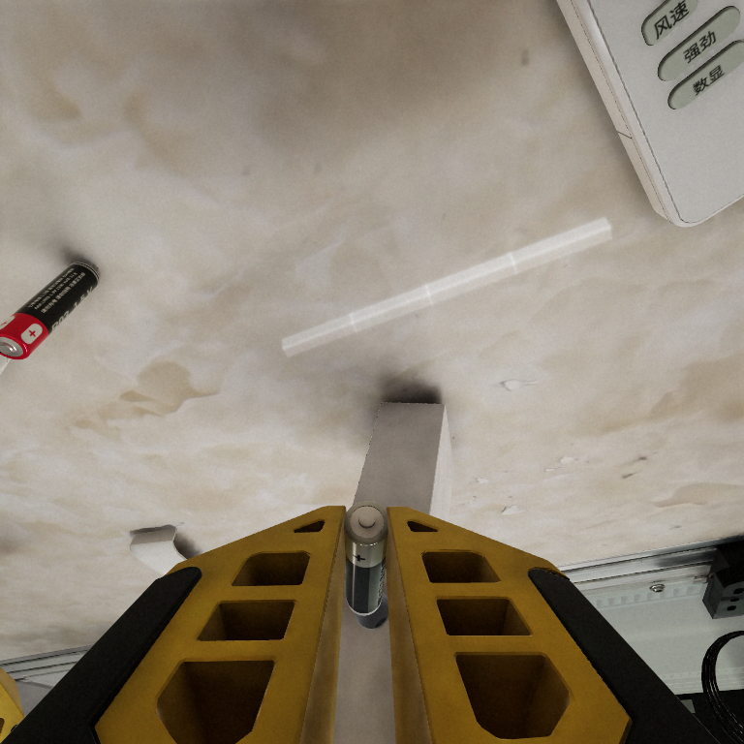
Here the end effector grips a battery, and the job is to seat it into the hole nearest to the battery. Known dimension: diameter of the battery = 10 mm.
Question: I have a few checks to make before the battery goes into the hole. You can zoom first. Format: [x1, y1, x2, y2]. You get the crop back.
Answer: [280, 530, 430, 680]
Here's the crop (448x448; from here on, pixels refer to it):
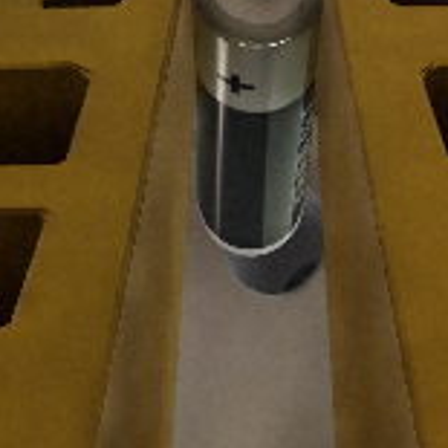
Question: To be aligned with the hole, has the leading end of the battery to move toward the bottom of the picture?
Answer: No
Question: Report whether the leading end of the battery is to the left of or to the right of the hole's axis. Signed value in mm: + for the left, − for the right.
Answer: -1.1
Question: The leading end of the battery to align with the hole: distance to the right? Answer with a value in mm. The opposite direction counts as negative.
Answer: -1.1
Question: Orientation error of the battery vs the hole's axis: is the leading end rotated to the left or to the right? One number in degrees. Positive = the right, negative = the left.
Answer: -14
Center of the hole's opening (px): [275, 236]
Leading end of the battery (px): [250, 200]
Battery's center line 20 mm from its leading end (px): [254, 110]
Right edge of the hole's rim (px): [326, 232]
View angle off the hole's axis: 21 degrees
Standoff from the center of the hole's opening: 16.2 mm
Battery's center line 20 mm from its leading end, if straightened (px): [196, 114]
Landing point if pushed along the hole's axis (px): [286, 256]
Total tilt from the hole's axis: 14 degrees
